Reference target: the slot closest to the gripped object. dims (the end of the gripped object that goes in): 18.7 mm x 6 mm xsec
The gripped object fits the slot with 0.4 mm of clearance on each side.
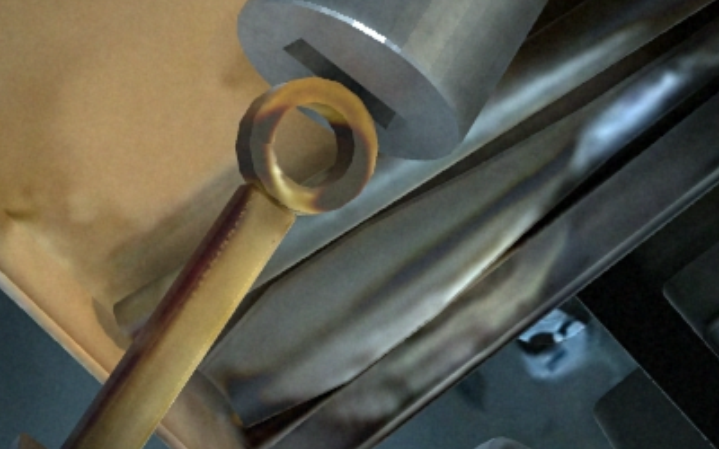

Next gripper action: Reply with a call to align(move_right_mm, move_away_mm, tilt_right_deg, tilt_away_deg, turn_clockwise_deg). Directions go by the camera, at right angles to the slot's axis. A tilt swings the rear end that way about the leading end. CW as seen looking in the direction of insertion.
align(-0.4, -0.3, 1, -5, -1)
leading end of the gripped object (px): x=342, y=93
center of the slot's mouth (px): x=344, y=84
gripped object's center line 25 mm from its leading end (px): x=245, y=237
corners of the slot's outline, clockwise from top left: x=281, y=48, x=301, y=37, x=408, y=122, x=385, y=129
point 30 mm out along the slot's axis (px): x=233, y=258
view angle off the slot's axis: 66.5°
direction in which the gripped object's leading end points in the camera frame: [0.56, -0.81, 0.15]
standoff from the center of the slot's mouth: 0.11 cm
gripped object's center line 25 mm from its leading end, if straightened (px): x=250, y=237
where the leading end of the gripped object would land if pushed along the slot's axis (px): x=346, y=87
